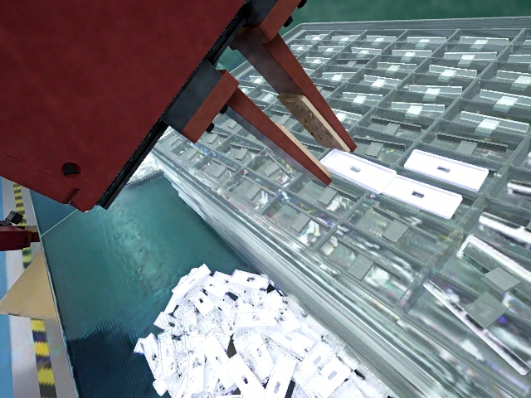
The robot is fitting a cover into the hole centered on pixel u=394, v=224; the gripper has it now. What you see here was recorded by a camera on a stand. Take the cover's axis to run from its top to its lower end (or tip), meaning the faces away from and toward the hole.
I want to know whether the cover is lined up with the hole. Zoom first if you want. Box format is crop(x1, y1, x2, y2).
crop(200, 30, 510, 340)
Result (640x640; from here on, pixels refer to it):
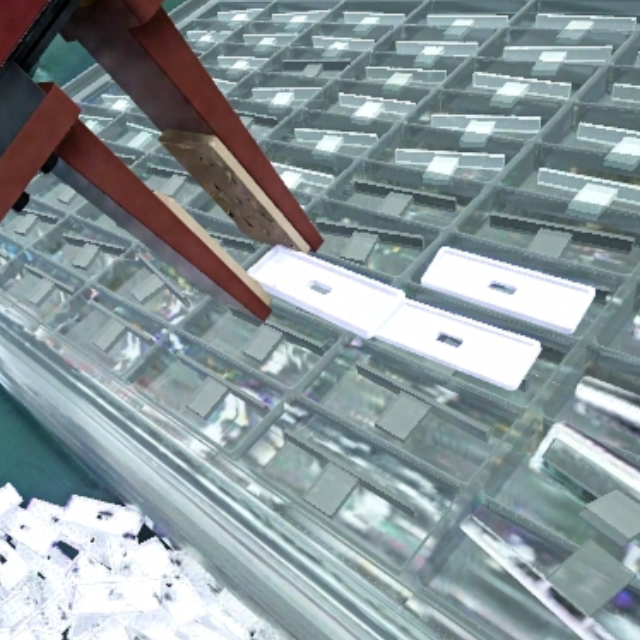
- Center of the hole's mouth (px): [401, 401]
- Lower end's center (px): [320, 292]
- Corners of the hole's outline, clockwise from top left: [351, 337], [522, 412], [467, 483], [299, 392]
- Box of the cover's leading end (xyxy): [246, 252, 409, 341]
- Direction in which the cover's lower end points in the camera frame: [0.42, 0.64, 0.65]
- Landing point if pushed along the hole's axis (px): [330, 362]
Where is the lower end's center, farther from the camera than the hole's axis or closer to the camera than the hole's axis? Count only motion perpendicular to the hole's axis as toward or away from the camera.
Farther
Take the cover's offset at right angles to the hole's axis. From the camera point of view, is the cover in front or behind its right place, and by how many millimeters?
Behind, 13.1 mm
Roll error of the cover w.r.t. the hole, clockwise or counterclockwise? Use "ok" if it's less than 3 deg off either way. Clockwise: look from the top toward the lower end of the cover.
Clockwise
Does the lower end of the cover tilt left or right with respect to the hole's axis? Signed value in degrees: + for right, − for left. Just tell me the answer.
+6
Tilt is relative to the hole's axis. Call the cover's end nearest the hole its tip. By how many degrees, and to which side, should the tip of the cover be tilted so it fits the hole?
6° to the left
